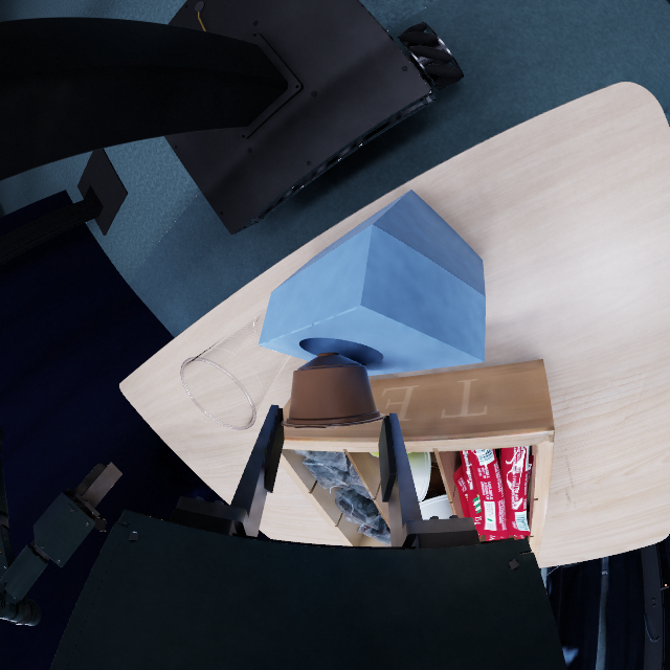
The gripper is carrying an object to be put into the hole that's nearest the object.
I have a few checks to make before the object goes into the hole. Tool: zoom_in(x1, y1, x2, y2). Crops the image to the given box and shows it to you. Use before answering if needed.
zoom_in(270, 300, 440, 470)
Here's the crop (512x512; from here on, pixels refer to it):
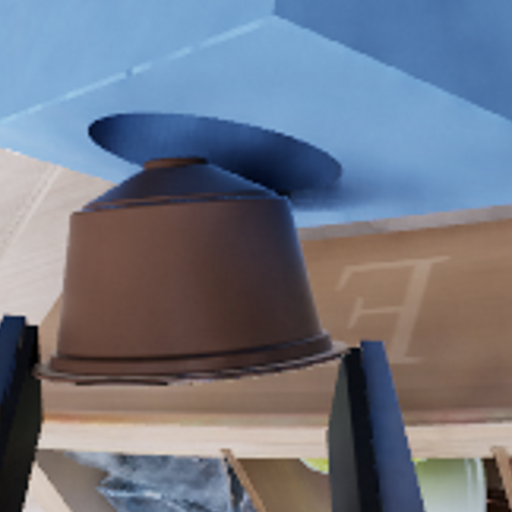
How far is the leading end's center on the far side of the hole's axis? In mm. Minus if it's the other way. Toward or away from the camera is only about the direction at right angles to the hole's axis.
1
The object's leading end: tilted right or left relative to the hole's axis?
Left
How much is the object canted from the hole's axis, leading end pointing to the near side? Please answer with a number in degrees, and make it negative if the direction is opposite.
9.1
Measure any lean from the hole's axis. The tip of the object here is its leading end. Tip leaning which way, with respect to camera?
Toward the camera.
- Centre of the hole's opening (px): (214,155)
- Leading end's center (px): (175,159)
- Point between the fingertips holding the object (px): (189,382)
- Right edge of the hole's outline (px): (340,177)
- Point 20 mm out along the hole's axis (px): (194,268)
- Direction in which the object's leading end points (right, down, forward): [-0.08, -0.99, 0.14]
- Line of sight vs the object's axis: 85.2°
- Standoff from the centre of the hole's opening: 2 mm
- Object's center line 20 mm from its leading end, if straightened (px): (155,272)
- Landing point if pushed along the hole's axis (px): (177,150)
